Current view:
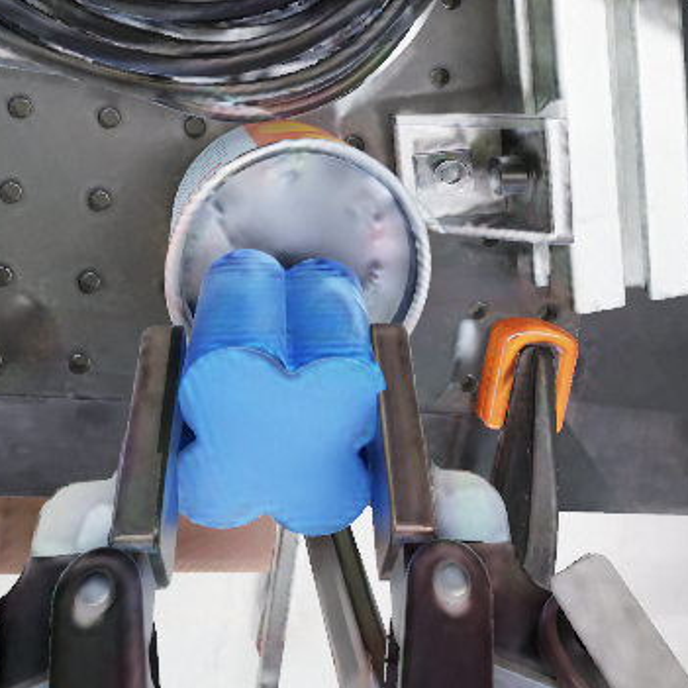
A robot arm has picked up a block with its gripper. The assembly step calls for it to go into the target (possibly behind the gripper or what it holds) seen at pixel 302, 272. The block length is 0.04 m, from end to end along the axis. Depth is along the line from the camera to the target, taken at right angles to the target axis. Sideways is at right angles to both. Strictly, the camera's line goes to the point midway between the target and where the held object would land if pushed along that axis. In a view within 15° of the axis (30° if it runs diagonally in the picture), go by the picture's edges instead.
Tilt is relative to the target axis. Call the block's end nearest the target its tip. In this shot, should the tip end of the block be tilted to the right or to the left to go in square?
It should be tilted to the left.
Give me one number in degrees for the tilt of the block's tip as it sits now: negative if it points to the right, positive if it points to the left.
-9°
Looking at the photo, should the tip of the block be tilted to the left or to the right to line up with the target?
To the left.
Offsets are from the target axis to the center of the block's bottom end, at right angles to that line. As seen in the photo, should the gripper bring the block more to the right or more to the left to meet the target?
It should bring it more to the right.
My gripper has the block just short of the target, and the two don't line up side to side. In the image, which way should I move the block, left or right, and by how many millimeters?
Right, 10.2 mm
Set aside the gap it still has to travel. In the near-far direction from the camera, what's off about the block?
It's too far from the camera.
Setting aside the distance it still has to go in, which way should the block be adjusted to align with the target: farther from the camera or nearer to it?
Nearer
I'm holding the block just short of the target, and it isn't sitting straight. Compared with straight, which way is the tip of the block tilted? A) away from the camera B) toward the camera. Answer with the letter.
B
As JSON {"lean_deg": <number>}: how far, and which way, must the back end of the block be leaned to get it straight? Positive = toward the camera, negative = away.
{"lean_deg": 5}
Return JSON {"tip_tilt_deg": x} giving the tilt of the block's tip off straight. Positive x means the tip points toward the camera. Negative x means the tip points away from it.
{"tip_tilt_deg": 5}
